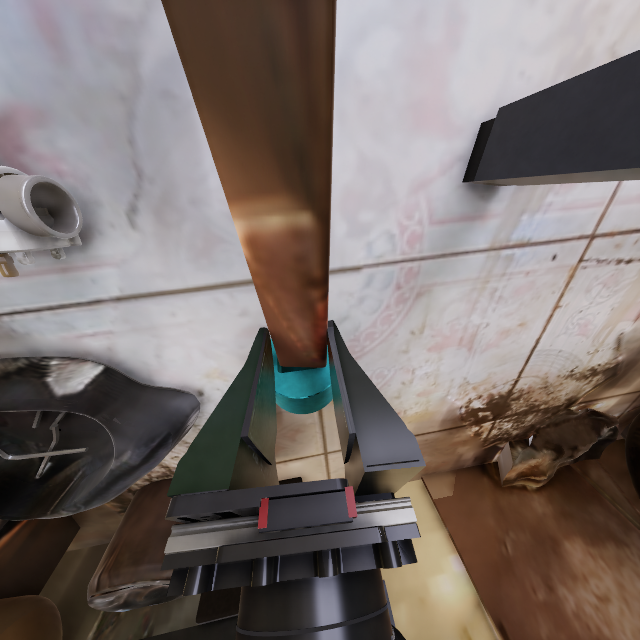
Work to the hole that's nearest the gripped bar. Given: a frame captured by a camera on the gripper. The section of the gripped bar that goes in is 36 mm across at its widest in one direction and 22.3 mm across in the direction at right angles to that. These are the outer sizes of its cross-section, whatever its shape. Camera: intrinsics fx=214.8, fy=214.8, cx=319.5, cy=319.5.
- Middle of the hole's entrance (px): [300, 357]
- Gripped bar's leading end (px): [303, 354]
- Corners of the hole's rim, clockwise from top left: [277, 347], [321, 342], [326, 367], [277, 373]
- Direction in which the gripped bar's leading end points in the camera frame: [0.01, 0.63, 0.78]
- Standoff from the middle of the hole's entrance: 3.2 mm
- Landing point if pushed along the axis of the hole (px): [304, 356]
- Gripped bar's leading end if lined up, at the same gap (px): [300, 355]
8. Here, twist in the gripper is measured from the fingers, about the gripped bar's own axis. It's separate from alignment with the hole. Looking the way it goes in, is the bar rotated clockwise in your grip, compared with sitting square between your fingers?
Yes
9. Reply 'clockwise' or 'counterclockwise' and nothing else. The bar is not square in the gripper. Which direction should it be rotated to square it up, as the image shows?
counterclockwise
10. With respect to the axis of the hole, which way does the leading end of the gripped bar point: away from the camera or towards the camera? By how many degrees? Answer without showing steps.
Away, 1.4°
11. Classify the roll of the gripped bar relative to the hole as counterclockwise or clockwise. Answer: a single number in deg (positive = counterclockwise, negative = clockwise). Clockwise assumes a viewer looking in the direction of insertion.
-10.2
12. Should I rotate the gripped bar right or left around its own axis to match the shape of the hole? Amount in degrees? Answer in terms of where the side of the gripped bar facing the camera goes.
Right, 10.2°
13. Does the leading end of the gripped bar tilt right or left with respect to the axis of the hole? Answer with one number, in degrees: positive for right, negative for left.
-0.1
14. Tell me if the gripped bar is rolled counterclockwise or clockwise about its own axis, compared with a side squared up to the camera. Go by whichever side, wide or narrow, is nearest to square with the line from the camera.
Clockwise
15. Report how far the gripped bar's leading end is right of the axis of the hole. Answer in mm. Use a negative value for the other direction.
2.8
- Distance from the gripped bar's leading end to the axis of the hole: 2.8 mm
